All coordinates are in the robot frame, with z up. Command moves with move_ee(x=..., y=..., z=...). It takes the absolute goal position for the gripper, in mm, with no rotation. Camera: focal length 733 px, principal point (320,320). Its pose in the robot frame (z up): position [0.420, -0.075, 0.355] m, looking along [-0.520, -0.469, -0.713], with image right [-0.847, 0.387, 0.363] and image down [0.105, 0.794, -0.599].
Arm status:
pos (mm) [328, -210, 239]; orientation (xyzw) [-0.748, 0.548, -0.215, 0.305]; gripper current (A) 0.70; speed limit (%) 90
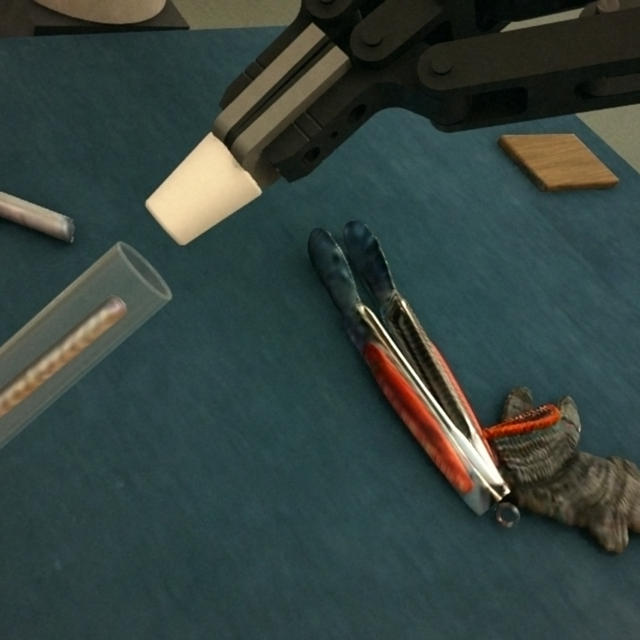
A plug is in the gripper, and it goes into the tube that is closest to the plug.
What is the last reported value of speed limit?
90%
